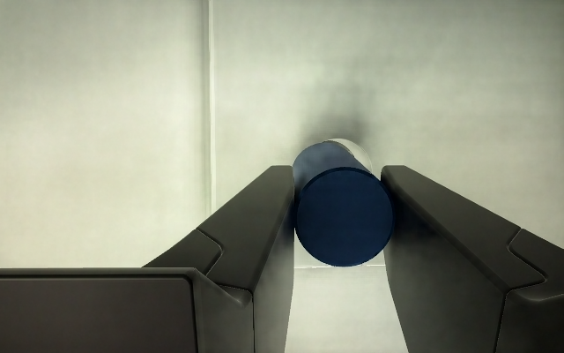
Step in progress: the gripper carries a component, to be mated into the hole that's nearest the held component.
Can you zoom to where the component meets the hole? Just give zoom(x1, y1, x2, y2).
zoom(250, 80, 460, 290)
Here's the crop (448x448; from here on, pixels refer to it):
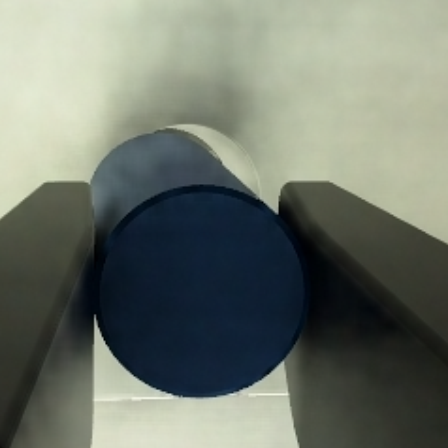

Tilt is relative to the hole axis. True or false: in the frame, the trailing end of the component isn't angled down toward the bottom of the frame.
False

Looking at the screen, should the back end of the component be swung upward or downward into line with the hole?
upward

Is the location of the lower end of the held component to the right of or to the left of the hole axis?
Left

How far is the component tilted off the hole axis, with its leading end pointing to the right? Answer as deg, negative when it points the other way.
7

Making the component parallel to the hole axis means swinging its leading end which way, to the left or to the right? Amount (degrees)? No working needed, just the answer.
Left, 7°

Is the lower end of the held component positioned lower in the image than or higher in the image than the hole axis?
Lower
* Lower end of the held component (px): (158, 205)
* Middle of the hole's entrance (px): (187, 197)
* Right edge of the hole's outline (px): (259, 197)
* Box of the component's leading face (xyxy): [86, 132, 231, 276]
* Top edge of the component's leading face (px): (159, 132)
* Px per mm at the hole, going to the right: 8.5
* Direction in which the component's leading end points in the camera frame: [0.00, -0.13, 0.99]

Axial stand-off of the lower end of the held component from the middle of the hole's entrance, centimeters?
Can't tell exactly from nearly end-on: roughly 0.00 to 1.10 cm. A look from the side would help.
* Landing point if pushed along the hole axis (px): (148, 203)
